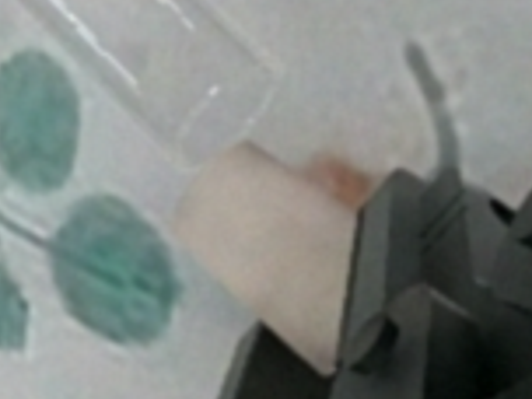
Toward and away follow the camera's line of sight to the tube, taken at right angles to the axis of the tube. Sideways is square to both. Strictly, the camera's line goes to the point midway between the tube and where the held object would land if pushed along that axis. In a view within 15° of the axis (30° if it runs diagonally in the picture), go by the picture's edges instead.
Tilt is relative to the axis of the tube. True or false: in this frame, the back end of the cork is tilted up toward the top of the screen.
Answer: True

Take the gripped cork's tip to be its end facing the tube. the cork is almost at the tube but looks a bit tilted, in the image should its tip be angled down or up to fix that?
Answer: its tip should be angled up.

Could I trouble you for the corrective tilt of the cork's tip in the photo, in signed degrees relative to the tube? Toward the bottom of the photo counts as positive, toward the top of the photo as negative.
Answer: -5.2°

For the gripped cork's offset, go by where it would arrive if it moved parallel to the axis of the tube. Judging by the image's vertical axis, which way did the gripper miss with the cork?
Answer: Down
